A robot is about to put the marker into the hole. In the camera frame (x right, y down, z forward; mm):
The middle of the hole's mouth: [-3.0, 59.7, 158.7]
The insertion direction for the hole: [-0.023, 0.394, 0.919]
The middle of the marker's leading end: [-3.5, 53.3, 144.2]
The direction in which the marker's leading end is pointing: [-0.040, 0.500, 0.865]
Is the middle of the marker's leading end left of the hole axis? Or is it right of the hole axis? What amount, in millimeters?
left, 0.9 mm
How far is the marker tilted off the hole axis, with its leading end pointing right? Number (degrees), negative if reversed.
-1
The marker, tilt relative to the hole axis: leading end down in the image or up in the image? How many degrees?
down, 7 deg
